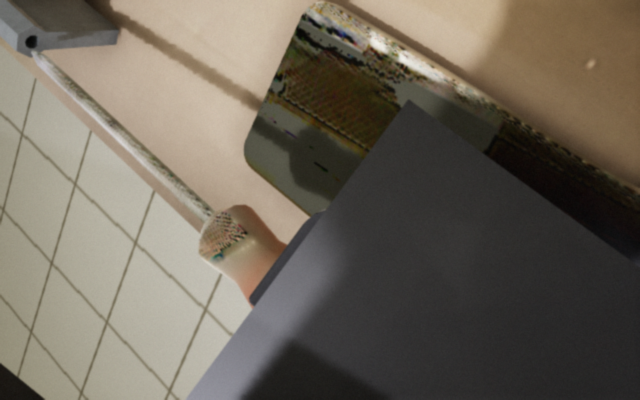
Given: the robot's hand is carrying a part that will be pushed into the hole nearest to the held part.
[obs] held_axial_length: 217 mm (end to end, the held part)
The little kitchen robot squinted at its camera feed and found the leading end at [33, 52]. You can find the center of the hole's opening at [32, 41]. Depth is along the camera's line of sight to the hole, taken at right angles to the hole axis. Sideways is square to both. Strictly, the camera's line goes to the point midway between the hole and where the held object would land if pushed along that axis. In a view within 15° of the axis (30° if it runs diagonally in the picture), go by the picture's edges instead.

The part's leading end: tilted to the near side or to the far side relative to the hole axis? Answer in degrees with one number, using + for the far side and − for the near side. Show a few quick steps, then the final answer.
If it were straight, the part would be seen about 40° from end-on
It's seen about 34° from end-on
Its tail end leans 40 - 34 = 6° to the near side, so its leading end points to the far side
=> 6
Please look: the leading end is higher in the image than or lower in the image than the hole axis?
Lower
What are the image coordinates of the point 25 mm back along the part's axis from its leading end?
[62, 79]
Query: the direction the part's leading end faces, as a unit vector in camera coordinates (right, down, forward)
[-0.69, -0.54, 0.48]
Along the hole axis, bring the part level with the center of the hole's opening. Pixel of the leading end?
[26, 45]
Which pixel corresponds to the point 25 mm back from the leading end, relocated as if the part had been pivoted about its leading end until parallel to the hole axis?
[66, 83]
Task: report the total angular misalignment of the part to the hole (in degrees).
6
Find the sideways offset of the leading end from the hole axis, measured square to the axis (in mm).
2.8
